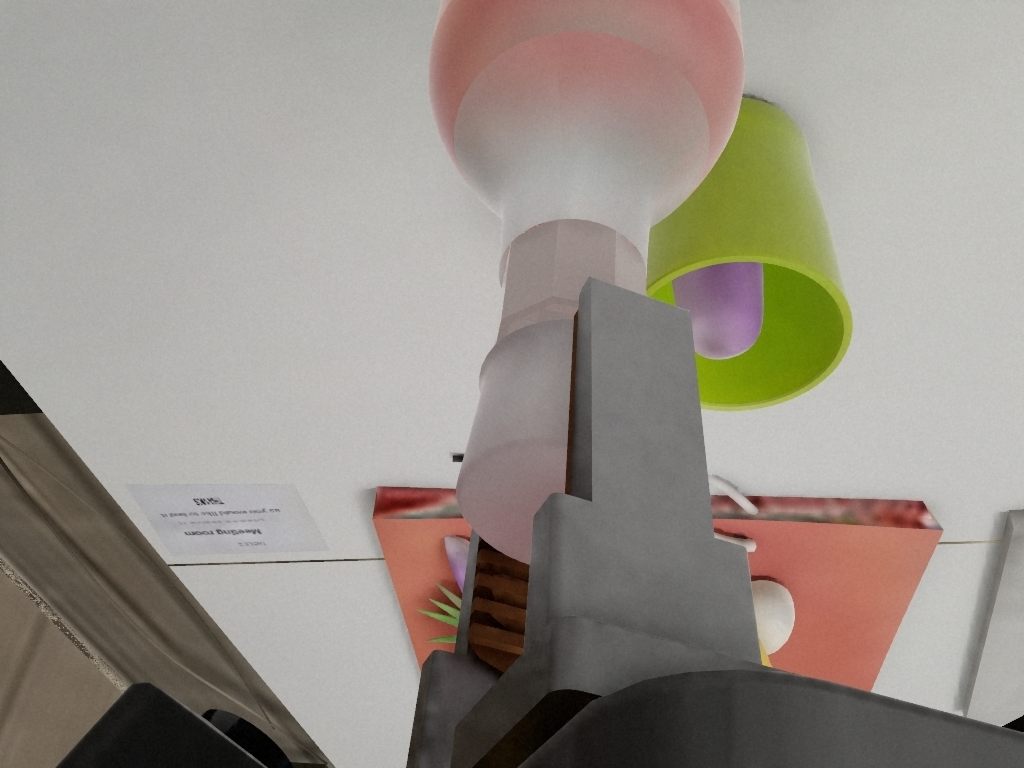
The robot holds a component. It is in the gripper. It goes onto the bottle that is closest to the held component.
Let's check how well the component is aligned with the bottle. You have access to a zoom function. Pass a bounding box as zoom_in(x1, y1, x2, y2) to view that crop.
zoom_in(370, 220, 750, 600)
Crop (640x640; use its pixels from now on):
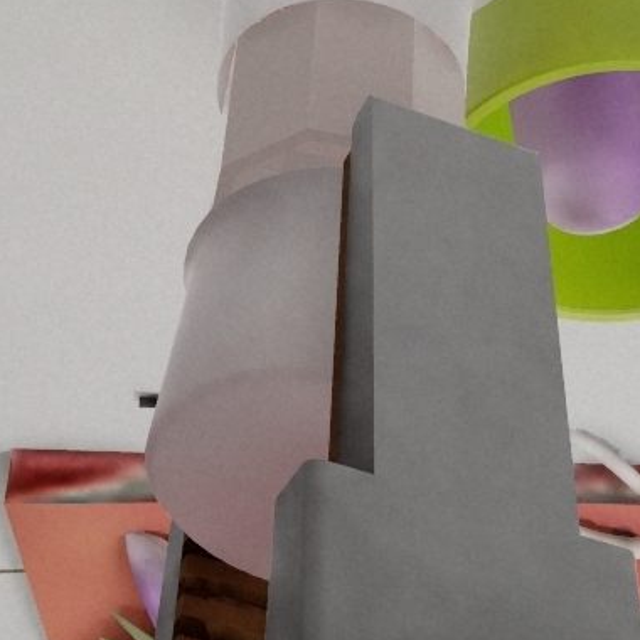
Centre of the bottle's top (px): x=332, y=222
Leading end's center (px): x=355, y=297
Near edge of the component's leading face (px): x=365, y=168
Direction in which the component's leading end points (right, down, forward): [0.17, -0.71, 0.68]
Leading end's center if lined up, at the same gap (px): x=327, y=295
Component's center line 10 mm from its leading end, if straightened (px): x=350, y=385
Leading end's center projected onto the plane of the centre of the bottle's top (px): x=359, y=224

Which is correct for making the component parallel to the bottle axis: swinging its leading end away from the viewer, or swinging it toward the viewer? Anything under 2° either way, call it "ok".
Toward
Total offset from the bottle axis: 2.5 mm
